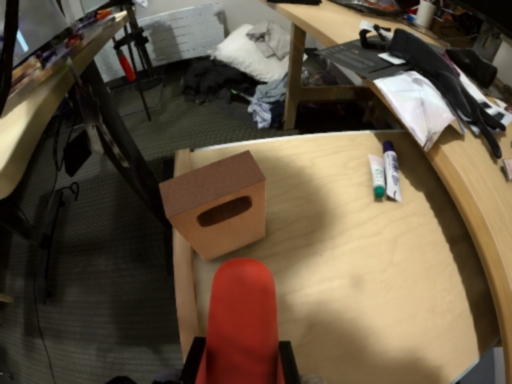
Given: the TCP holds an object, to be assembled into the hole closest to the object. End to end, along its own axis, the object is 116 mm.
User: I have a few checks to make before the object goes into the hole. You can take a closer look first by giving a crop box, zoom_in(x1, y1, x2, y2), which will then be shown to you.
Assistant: zoom_in(140, 74, 450, 384)
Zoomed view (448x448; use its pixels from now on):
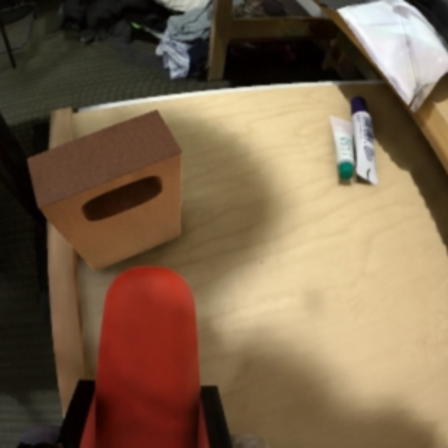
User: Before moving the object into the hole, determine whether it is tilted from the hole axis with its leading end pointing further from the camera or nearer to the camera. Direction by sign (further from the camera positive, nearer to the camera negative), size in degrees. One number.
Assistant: -8
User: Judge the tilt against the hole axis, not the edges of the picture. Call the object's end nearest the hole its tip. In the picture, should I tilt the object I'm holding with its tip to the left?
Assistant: Yes
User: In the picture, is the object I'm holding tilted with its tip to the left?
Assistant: No
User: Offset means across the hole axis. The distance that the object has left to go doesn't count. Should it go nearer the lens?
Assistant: Yes
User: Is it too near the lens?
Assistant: No
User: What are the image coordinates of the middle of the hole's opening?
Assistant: [123, 199]
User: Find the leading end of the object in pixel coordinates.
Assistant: [151, 266]
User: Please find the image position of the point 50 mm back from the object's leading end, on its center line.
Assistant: [147, 391]
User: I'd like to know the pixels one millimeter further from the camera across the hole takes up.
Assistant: 1.1
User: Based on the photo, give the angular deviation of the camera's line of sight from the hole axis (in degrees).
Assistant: 62 degrees
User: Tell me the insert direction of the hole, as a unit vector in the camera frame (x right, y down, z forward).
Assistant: [-0.41, -0.77, 0.49]
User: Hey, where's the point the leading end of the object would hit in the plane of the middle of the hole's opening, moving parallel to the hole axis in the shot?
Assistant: [124, 204]
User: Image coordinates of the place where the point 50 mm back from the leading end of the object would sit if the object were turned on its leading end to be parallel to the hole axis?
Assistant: [207, 383]
